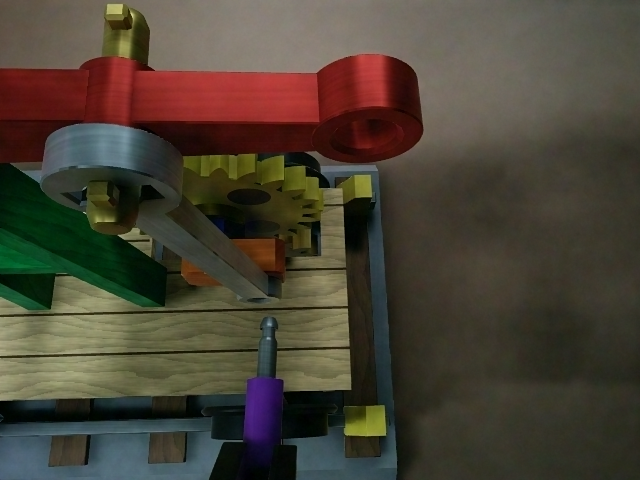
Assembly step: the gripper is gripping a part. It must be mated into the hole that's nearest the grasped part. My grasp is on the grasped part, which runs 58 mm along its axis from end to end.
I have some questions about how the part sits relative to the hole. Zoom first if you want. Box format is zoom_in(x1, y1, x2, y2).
zoom_in(200, 280, 350, 430)
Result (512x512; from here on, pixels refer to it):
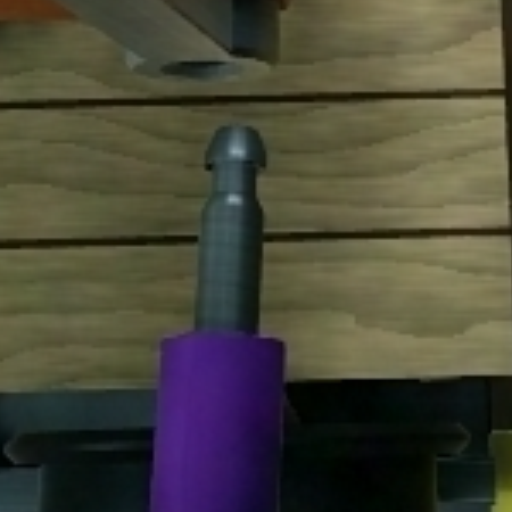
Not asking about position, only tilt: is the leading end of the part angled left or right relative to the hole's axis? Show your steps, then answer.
Leading end at (237, 130)
30 mm back along its center line: (218, 459)
If it were straight, that would be at (238, 460)
The difference has a component of 20.3 px left
At about 11.18 px/mm, that's 20.3 / 11.18 = 1.8 mm
Its tail end leans asin(1.8 / 30) = 3° that way, so its leading end points right
=> Right
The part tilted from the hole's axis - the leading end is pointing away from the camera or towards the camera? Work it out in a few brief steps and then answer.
If it were straight, the part would be seen about 81° from end-on
It's seen about 75° from end-on
Its tail end leans 81 - 75 = 6° towards the camera, so its leading end points away from the camera
=> Away
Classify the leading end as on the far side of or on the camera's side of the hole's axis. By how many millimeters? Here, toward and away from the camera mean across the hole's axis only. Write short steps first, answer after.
Leading end at (237, 130), hole at (202, 68)
Gap along the axis ≈ 6.4 mm
Pushed straight in, it lands at (237, 64)
Its miss has a component of 3.3 px towards the camera
Scale that way ≈ 1.93 px/mm
Offset = 3.3 / 1.93 = 1.7 mm
=> Camera's side, 1.7 mm
